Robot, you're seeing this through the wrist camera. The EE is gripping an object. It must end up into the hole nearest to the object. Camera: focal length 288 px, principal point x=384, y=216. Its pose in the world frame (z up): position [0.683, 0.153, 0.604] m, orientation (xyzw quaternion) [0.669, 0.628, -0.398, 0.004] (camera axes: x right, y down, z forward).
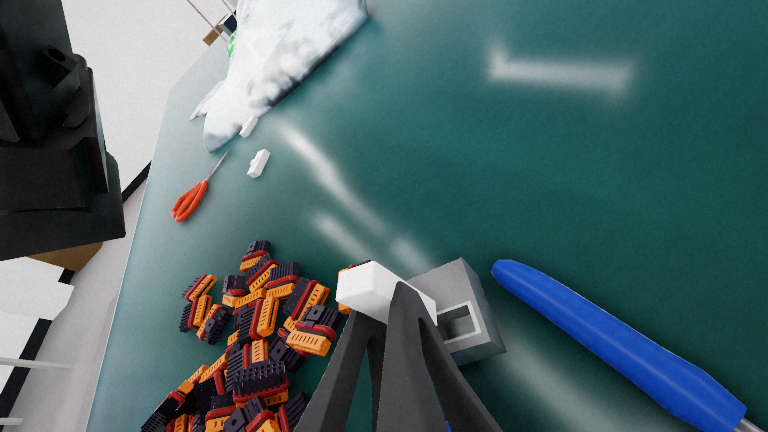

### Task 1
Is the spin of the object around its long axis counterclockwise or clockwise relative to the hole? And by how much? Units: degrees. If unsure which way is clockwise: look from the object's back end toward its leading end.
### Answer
Clockwise, 9°
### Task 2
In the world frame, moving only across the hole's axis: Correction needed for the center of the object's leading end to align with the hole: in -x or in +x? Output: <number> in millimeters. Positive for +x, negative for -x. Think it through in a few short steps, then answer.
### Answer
Move down in the image ≈ -5.7 mm, along [0.87, -0.49, 0.00]
Move away from the camera ≈ -7.5 mm, along [-0.49, -0.87, 0.00]
x: -5.7 × 0.87 + -7.5 × -0.49 = -1.3 mm
Answer: -1.3
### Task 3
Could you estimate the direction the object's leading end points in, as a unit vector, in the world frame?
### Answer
[0.04, 0.08, -1.00]
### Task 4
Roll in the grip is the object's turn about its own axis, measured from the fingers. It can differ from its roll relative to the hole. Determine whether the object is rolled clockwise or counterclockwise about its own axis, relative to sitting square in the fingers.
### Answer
Clockwise
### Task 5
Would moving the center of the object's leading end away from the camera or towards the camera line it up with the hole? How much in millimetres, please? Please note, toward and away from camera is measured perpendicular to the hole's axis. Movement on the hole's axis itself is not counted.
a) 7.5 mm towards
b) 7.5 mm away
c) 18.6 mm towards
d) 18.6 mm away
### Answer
a
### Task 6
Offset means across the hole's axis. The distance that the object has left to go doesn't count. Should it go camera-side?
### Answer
Yes.
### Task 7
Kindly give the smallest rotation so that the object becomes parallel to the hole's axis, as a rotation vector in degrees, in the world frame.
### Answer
[-5, 2, 0]
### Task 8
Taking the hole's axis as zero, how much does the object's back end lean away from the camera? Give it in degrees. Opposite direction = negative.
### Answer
5
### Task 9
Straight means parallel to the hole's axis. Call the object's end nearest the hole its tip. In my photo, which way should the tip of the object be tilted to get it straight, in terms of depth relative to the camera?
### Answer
Away from the camera
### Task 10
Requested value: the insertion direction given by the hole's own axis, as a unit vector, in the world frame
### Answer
[0.00, 0.00, -1.00]
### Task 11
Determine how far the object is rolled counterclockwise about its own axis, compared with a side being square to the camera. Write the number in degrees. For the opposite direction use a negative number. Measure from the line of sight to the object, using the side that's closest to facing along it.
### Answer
34
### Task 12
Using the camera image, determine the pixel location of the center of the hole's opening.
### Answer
x=453, y=323
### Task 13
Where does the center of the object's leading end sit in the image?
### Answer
x=420, y=317
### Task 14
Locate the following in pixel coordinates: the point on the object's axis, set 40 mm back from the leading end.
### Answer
x=367, y=287
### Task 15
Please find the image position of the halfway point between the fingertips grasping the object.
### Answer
x=386, y=294
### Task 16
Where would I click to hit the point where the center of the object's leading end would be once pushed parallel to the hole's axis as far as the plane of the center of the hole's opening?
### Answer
x=436, y=326
